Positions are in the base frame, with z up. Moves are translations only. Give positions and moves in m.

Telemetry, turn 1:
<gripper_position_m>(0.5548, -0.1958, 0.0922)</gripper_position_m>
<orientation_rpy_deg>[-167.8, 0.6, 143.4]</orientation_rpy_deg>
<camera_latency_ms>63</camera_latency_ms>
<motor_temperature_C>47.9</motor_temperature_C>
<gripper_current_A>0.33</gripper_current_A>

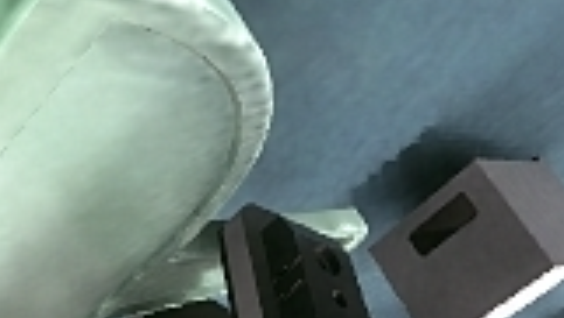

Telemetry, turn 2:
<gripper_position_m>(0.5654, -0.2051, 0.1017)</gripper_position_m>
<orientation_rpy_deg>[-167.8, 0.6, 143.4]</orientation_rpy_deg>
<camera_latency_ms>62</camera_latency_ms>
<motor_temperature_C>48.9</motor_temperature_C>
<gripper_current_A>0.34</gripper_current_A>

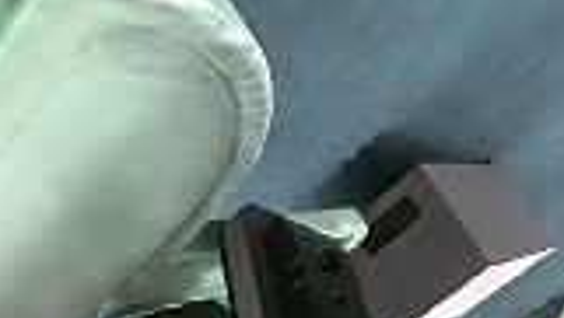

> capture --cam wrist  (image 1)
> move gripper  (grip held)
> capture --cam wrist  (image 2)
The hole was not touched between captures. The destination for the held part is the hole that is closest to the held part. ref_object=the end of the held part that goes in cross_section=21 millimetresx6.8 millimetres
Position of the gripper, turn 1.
(0.5548, -0.1958, 0.0922)

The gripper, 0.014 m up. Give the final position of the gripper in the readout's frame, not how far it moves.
(0.5654, -0.2051, 0.1157)
